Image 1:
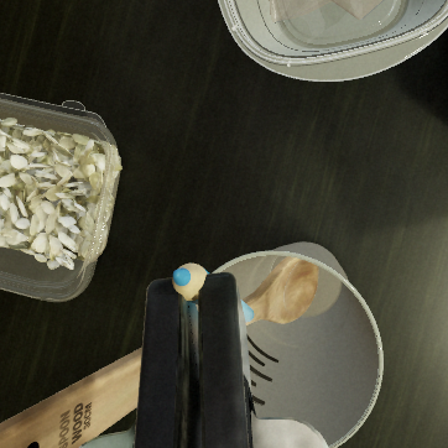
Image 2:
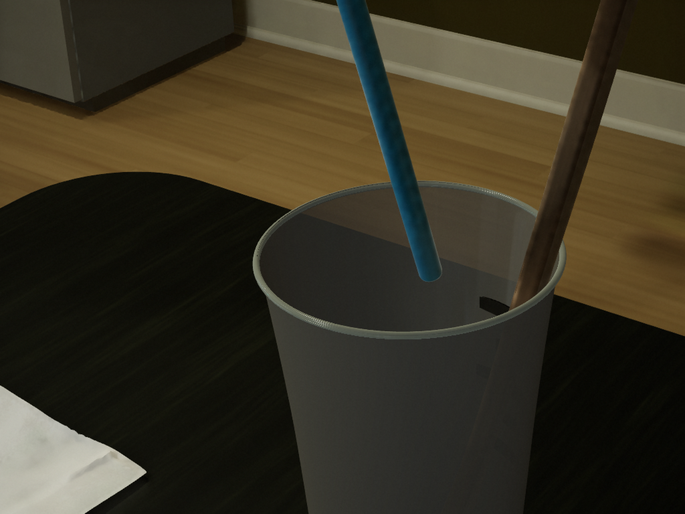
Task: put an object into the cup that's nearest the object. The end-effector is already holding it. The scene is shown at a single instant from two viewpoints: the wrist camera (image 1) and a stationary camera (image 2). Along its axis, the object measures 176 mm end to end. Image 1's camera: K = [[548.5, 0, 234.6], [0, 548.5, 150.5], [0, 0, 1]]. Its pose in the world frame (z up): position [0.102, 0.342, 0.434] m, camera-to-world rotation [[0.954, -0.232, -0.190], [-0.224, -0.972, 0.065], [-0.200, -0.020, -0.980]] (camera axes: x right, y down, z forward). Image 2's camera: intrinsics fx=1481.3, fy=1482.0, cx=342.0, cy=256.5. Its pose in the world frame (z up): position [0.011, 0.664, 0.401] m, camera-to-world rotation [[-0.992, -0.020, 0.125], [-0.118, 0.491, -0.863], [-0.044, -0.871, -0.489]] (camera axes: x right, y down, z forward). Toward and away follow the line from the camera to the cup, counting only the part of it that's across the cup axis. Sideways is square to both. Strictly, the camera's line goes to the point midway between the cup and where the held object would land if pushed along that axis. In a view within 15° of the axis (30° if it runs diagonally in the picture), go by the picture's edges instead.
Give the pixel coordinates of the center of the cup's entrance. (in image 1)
(276, 356)

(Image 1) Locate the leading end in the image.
(246, 314)

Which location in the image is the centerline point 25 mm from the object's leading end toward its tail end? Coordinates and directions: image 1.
(242, 312)

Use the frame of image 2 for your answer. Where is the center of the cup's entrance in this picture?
(408, 249)

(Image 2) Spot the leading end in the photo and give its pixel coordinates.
(431, 274)

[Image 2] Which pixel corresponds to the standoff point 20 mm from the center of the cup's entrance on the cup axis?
(407, 193)

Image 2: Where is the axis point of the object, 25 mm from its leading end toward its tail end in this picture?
(413, 214)

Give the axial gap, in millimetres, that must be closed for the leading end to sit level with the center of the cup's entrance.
4.3 mm

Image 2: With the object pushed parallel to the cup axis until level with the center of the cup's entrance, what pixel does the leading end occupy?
(431, 287)

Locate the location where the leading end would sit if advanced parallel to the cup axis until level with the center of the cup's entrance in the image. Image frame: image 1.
(248, 311)

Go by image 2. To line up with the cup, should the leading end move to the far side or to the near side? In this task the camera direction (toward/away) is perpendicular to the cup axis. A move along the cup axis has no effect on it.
Far side

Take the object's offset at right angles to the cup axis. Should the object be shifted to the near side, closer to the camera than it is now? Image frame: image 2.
No

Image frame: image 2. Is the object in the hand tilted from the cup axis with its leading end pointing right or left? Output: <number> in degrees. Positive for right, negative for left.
11

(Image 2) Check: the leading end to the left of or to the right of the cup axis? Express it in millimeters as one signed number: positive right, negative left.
6.8

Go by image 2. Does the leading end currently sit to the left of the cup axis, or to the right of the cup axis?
Right

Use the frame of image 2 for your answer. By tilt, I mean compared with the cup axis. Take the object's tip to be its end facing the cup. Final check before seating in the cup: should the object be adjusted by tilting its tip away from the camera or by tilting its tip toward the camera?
It should be adjusted by tilting its tip 15° toward the camera.

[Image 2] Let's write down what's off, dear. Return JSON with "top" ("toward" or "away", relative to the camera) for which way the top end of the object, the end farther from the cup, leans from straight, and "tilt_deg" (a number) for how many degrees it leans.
{"top": "toward", "tilt_deg": 15}
